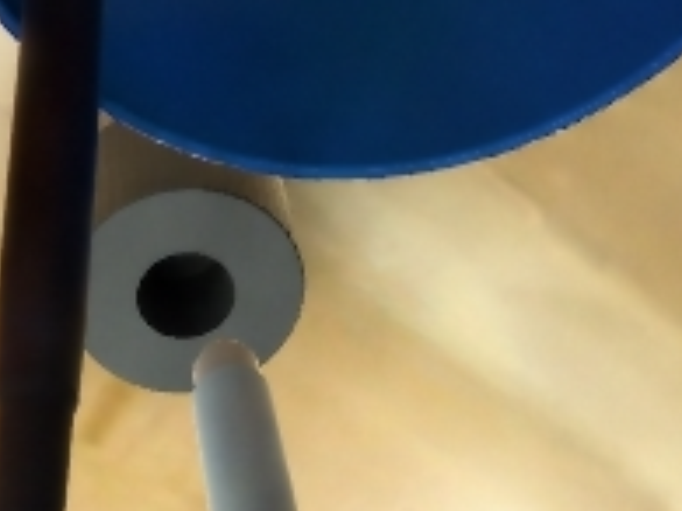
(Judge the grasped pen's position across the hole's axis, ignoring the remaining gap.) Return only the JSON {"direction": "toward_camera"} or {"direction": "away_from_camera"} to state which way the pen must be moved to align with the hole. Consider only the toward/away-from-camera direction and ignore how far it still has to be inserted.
{"direction": "away_from_camera"}

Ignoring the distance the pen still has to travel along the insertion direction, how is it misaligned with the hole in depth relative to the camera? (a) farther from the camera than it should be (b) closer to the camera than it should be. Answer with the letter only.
b

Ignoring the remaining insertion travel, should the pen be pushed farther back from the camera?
Yes.

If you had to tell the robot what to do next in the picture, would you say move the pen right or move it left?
I'd say move it left.
